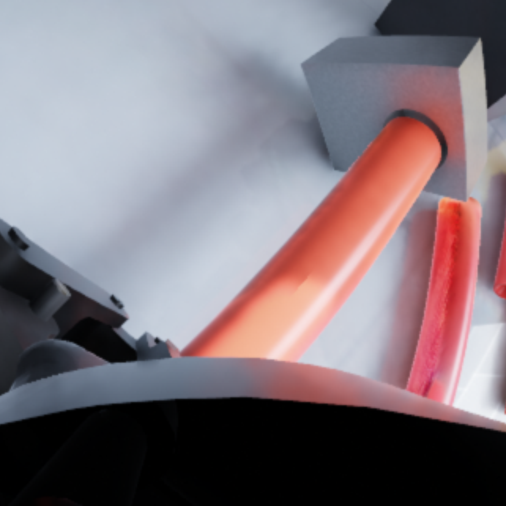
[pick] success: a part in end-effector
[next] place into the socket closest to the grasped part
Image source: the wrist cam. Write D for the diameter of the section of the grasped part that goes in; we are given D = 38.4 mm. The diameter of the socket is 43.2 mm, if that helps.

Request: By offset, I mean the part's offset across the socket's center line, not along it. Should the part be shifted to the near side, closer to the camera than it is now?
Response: Yes
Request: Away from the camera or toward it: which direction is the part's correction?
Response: Toward the camera.
